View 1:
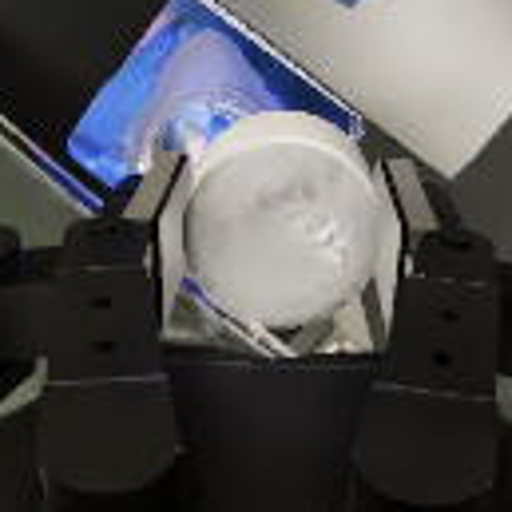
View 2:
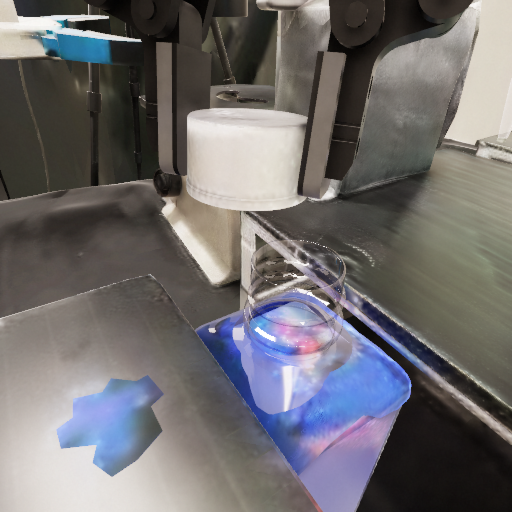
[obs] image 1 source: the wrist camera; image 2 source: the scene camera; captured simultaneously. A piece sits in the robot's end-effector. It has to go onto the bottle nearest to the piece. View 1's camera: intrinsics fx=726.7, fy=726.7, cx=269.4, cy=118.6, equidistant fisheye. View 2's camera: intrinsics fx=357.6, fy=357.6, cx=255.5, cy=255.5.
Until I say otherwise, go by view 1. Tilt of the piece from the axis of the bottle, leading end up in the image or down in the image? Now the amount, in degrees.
4.9 deg up

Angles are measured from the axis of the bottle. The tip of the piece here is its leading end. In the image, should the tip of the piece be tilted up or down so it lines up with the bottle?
down

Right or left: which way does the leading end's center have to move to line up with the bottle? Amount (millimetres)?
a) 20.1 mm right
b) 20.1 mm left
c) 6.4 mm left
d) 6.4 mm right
b

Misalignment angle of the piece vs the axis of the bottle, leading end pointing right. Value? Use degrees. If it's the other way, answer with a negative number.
-0.4

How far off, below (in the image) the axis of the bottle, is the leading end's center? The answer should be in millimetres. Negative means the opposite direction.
2.3

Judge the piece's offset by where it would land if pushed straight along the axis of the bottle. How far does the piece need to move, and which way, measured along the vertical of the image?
2.3 mm toward the top
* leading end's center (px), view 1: (282, 200)
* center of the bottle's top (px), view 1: (203, 170)
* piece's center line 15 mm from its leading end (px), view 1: (282, 224)
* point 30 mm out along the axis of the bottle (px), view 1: (187, 196)
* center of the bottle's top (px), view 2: (297, 261)
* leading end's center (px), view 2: (247, 189)
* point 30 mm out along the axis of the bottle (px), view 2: (306, 181)
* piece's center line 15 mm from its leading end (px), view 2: (249, 143)
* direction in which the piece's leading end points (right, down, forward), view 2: [-0.05, 0.88, 0.48]
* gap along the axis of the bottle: 23.4 mm
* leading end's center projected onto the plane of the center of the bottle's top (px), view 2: (246, 247)
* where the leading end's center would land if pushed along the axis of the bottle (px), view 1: (283, 179)
